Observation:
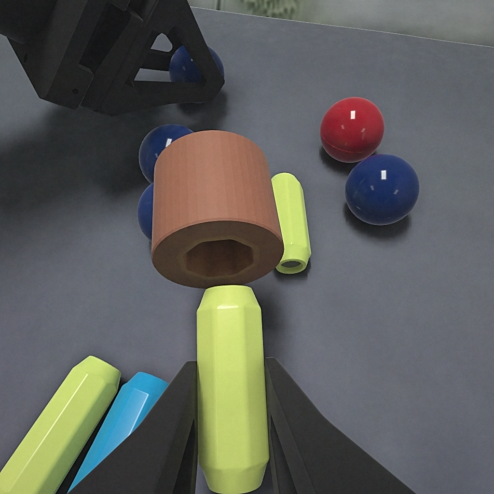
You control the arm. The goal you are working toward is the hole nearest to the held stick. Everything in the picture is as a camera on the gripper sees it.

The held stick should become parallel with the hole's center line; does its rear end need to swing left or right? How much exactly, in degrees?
right, 3°
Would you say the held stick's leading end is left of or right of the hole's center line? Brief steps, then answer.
Leading end at [228, 288], hole at [219, 259]
Gap along the axis ≈ 5.1 mm
Pushed straight in, it lands at [227, 273]
Its miss has a component of 6.5 px right
Scale that way ≈ 3.41 px/mm
Offset = 6.5 / 3.41 = 1.9 mm
So: right
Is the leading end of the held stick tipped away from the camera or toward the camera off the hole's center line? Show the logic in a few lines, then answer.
If it were straight, the held stick would be seen about 64° from end-on
It's seen about 81° from end-on
Its rear end leans 81 - 64 = 17° away from the camera, so its leading end points toward the camera
So: toward
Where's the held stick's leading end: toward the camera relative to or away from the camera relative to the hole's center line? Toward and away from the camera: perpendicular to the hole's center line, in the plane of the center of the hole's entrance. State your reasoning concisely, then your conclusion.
Leading end at [228, 288], hole at [219, 259]
Gap along the axis ≈ 5.1 mm
Pushed straight in, it lands at [227, 273]
Its miss has a component of 14.9 px away from the camera
Scale that way ≈ 1.69 px/mm
Offset = 14.9 / 1.69 = 8.8 mm
So: away
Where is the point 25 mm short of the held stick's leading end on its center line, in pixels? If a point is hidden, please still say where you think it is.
[231, 377]
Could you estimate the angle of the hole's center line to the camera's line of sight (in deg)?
59°
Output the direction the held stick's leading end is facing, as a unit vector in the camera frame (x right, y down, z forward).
[-0.05, -0.96, 0.27]
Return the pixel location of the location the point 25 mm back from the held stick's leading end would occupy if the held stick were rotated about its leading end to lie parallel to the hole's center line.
[236, 375]
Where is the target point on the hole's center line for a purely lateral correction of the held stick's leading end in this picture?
[220, 275]
